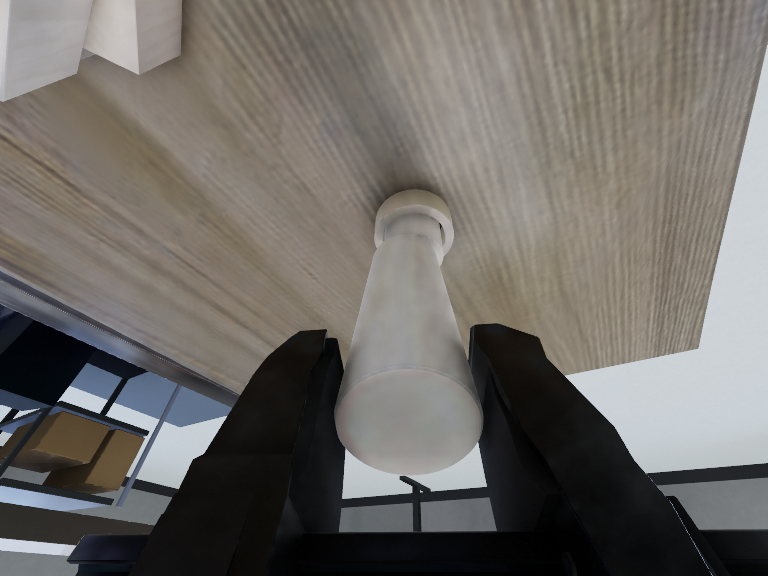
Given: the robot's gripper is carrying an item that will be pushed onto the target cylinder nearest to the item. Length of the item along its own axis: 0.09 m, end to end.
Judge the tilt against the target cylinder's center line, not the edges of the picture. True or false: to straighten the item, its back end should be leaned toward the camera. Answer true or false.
false

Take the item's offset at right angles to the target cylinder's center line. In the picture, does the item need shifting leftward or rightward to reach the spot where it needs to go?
It needs shifting rightward.

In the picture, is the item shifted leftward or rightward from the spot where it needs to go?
It's shifted leftward.

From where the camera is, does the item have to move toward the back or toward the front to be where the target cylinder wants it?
back

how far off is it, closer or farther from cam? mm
closer, 5 mm

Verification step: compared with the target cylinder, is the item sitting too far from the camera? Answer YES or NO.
NO
